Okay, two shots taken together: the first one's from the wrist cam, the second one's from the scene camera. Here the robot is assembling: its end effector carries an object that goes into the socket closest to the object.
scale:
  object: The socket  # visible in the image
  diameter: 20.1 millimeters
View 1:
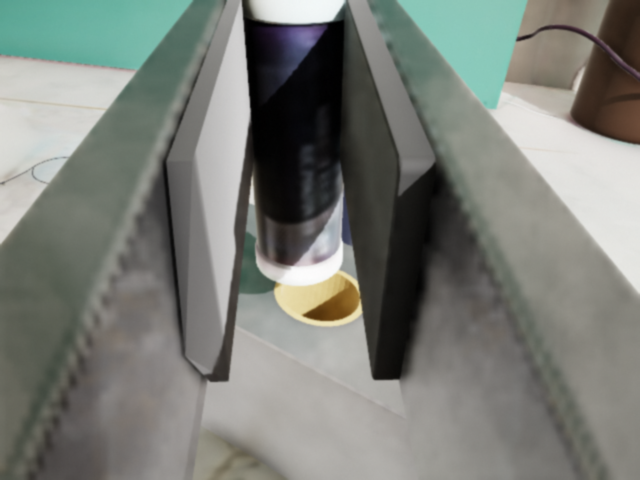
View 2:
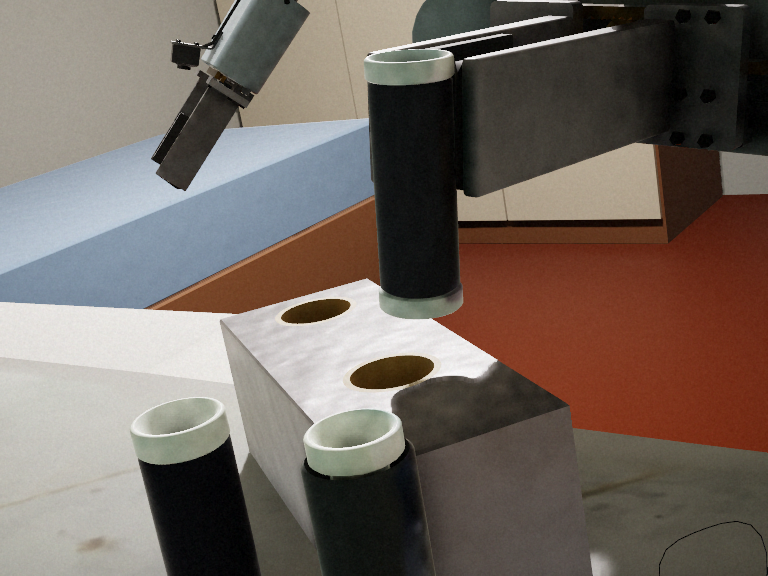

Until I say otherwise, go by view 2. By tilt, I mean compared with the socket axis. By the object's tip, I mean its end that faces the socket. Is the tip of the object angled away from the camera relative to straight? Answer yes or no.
yes
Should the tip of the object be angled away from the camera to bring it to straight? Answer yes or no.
no
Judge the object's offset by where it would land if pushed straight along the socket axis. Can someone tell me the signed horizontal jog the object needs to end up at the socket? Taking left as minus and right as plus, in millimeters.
-9.5 mm
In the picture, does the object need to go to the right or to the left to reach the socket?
It needs to go to the left.
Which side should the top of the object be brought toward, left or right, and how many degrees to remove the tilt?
Left, 6°
